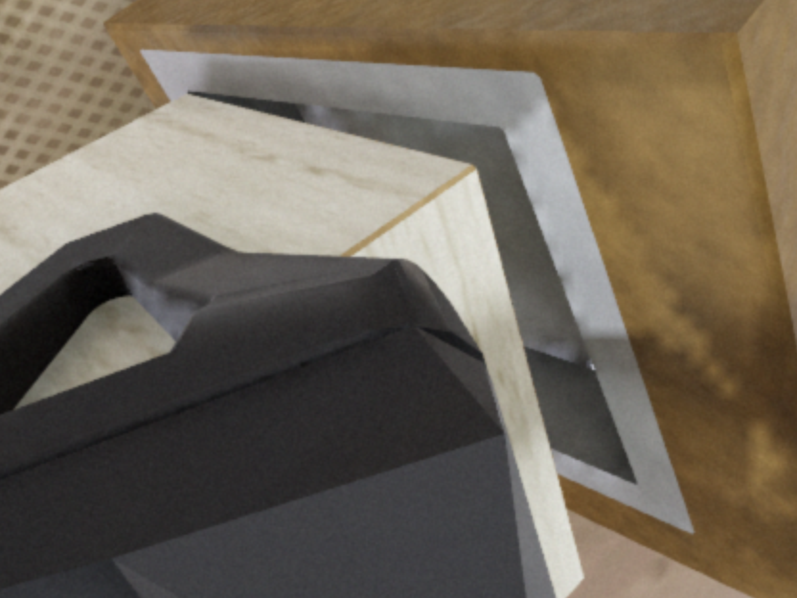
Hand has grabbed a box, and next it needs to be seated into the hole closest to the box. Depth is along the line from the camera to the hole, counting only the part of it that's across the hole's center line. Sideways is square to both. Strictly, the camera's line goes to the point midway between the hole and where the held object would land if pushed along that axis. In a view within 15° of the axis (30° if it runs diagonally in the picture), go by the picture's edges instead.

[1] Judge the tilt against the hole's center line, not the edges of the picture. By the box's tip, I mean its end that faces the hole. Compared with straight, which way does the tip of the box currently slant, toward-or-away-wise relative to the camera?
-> Away from the camera
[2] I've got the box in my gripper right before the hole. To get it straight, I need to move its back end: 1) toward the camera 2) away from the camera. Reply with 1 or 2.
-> 2
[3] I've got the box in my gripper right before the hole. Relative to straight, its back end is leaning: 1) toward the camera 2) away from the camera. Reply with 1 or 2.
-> 1
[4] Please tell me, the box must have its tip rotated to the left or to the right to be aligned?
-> To the left.
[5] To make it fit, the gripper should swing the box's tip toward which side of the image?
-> Left
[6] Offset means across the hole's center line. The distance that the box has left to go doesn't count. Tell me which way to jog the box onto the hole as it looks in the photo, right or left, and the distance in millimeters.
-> Left, 1 millimeter
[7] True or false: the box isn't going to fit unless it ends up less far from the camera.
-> False
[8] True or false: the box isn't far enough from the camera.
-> True
